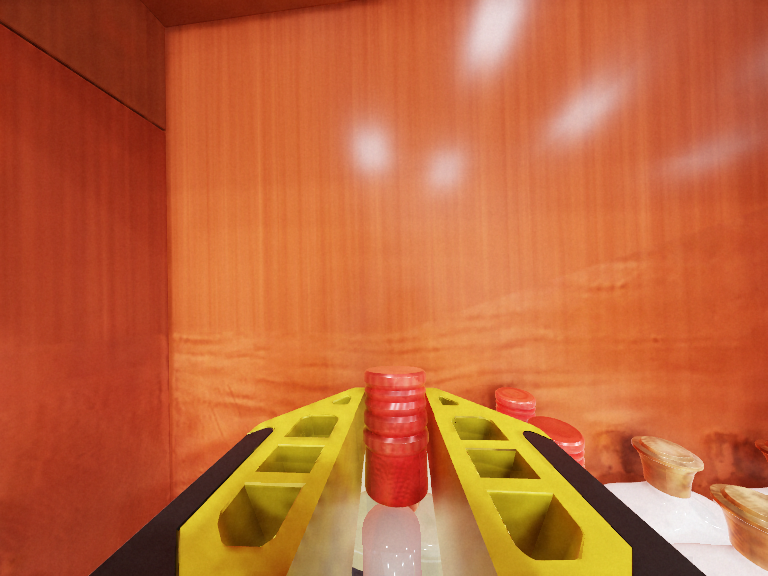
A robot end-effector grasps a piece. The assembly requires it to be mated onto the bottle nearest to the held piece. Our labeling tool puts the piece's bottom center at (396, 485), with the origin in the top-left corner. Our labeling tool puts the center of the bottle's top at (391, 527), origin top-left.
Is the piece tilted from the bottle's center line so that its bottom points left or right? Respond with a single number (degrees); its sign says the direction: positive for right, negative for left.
-1

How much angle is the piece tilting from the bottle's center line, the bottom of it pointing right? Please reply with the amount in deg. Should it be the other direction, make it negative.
-1

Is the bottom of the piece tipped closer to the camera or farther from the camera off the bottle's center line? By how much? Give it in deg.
closer, 12°

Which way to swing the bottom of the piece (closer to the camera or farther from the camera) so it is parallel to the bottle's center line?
farther

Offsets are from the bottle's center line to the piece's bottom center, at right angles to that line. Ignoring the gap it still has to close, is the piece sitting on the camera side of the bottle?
No

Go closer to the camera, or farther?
Closer.
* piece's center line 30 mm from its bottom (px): (395, 388)
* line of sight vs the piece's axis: 61°
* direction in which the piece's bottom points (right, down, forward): [0.01, 0.98, -0.21]
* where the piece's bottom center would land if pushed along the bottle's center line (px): (397, 519)
